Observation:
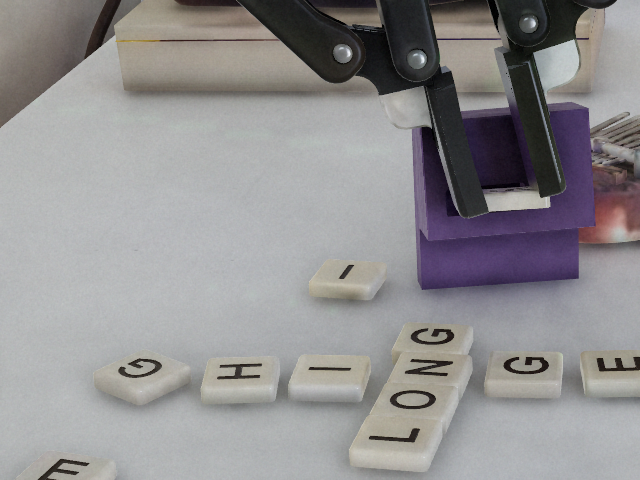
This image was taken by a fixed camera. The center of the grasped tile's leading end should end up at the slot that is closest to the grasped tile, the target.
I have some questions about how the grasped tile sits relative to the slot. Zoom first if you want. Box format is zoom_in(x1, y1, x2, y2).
zoom_in(400, 80, 590, 270)
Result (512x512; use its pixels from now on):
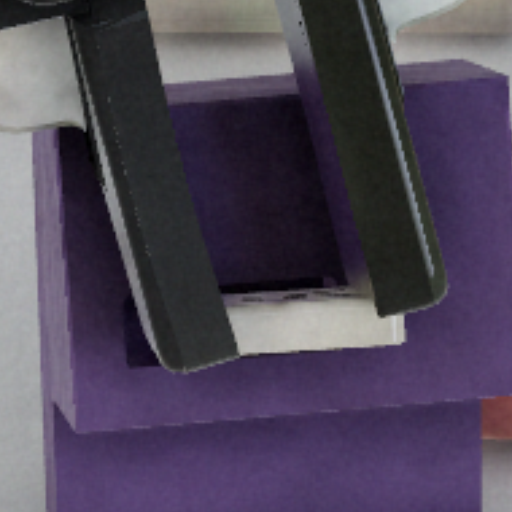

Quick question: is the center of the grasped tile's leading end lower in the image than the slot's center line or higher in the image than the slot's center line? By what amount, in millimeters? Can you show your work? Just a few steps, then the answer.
Leading end at (287,313), slot at (232,321)
Gap along the axis ≈ 2.5 mm
Pushed straight in, it lands at (284,310)
Its miss has a component of 11.1 px up in the image
Scale that way ≈ 9.76 px/mm
Offset = 11.1 / 9.76 = 1.1 mm
Final answer: higher, 1.1 mm

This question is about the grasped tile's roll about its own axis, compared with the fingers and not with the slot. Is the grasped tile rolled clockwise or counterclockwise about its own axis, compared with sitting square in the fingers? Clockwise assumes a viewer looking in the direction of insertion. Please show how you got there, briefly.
Across its leading end, its midline runs from (286,290) to (288,336)
Square in the fingers, that would run from (281,290) to (293,335)
So it's rolled about 13° clockwise
Final answer: clockwise

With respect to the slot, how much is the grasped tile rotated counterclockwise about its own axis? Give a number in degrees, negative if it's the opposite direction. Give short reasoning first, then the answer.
Across its leading end, its midline runs from (286,290) to (288,336)
Matched to the slot, that would run from (285,290) to (289,336)
So it's rolled about 1° clockwise
Final answer: -1

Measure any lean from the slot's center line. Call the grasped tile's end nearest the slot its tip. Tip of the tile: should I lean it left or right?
Left.

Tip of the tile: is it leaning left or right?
Right.

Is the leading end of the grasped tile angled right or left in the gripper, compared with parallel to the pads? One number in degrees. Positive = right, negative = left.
0

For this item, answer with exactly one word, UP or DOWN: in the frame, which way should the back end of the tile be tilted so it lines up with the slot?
DOWN
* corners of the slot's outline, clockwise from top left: (121,293), (338,275), (343,350), (126,368)
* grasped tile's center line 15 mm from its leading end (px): (302,323)
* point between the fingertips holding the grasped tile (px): (301,316)
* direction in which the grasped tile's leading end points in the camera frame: [0.00, -0.09, 1.00]
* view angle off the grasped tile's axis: 7°
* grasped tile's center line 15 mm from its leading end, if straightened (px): (308,331)
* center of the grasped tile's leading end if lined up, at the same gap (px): (235,324)
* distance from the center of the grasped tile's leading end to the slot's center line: 5.4 mm
